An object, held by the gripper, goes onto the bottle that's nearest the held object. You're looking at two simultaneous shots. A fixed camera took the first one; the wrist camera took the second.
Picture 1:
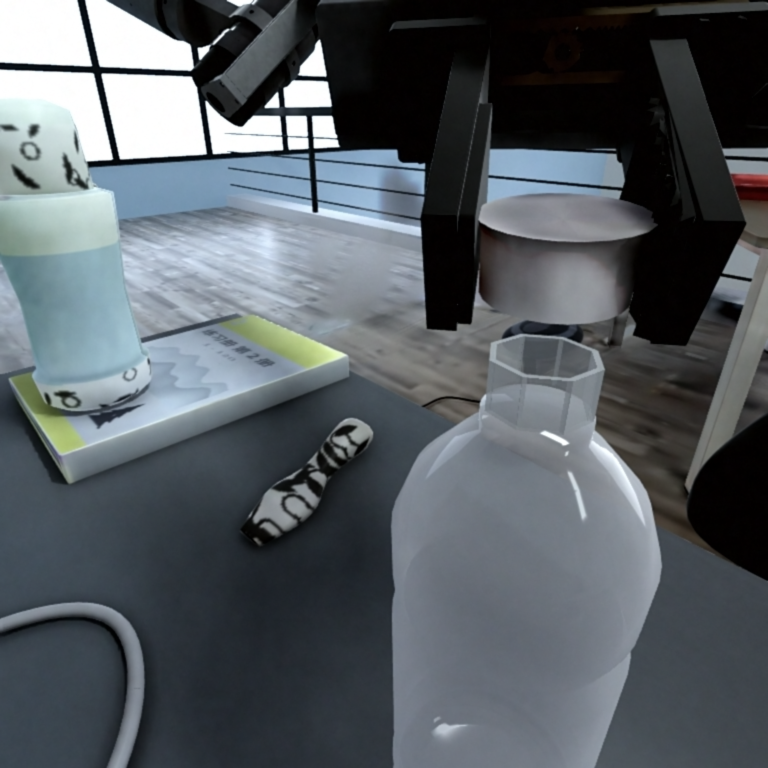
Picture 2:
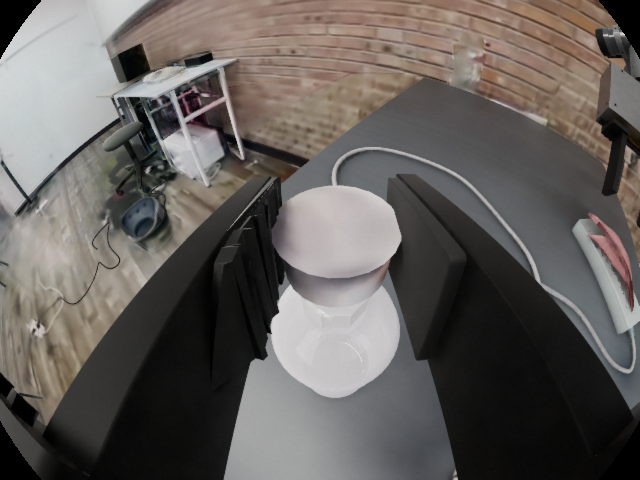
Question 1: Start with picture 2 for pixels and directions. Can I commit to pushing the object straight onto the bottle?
Not yet. Swing the object's back end 6° closer to the camera, pivoting on its bottom. Then slide it straight on.

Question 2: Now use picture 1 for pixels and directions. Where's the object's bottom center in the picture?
(552, 291)

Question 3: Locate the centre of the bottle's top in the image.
(544, 355)

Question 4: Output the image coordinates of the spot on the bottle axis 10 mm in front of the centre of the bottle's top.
(550, 314)

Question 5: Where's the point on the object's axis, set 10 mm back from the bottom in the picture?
(558, 246)

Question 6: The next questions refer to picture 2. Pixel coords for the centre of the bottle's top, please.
(335, 284)

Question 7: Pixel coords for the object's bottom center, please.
(336, 262)

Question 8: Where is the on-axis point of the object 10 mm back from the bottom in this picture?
(336, 240)

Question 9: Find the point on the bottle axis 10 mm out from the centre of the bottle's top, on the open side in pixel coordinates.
(334, 270)

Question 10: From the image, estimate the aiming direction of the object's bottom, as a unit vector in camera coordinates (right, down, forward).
[0.04, 0.68, 0.73]

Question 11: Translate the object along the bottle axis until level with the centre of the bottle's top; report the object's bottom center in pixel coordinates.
(336, 284)

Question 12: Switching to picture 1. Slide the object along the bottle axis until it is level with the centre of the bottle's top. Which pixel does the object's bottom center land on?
(542, 355)
